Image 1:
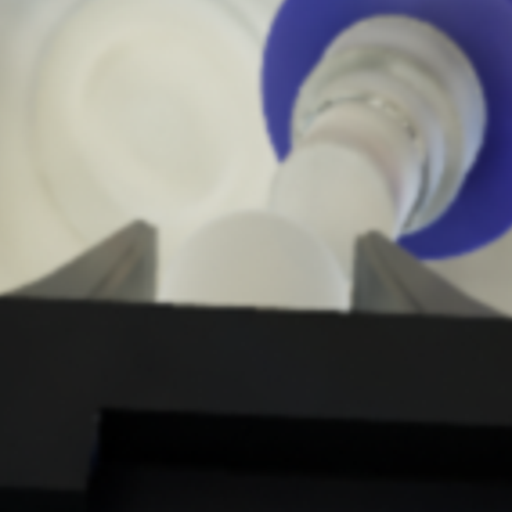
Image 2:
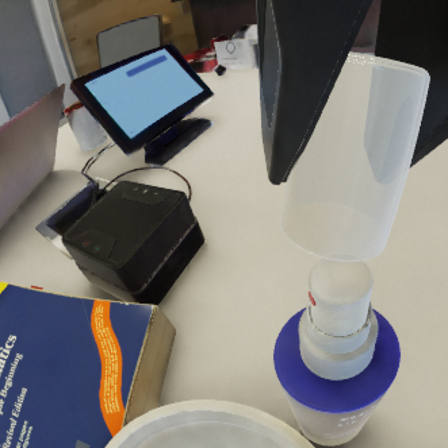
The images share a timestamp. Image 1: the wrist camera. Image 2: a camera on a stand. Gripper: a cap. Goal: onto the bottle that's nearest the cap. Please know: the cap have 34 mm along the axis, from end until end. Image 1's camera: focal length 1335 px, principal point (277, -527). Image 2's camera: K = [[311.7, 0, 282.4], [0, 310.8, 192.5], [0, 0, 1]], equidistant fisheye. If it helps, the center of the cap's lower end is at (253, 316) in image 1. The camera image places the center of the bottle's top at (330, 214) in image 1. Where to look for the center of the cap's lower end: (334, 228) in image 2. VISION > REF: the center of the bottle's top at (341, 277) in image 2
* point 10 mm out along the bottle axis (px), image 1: (311, 245)
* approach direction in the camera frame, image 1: [0.28, 0.14, 0.95]
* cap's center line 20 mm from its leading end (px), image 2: (355, 133)
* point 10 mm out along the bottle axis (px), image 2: (341, 253)
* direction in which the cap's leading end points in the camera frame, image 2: [-0.12, 0.89, 0.43]
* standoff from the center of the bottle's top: 22.6 mm
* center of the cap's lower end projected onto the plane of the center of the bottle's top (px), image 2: (333, 290)
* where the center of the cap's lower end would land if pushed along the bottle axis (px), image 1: (304, 237)
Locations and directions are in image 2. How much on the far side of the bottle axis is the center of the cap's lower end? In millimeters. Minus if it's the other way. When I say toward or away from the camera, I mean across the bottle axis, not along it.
-4.4
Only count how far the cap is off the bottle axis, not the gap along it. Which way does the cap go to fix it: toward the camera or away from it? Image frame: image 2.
Away from the camera, 4.4 mm.
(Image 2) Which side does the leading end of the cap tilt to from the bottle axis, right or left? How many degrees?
11° left
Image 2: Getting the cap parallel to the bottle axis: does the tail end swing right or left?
left
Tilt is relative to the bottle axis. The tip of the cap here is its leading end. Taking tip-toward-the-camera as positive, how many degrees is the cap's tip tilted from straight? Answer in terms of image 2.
13 degrees
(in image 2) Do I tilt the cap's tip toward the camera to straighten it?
No.
